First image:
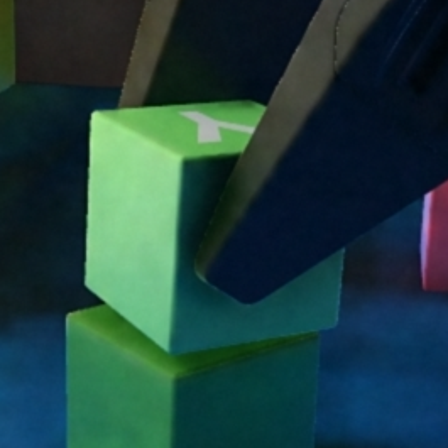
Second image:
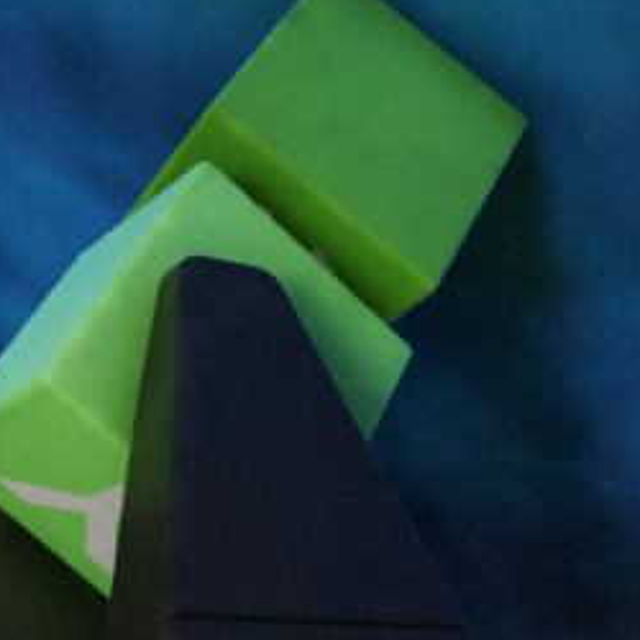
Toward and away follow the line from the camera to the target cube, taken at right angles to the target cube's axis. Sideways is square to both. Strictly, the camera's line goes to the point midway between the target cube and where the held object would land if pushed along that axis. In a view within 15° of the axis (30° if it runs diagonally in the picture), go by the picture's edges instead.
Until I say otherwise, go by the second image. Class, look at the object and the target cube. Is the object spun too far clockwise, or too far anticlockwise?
clockwise

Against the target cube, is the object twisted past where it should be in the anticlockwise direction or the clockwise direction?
clockwise

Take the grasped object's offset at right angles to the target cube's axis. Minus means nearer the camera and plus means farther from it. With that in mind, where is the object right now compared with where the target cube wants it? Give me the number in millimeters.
+3.2 mm

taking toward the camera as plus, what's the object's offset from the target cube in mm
-3.2 mm

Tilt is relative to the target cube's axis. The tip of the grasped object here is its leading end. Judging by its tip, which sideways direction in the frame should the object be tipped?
Right

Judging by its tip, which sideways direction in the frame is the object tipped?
Left
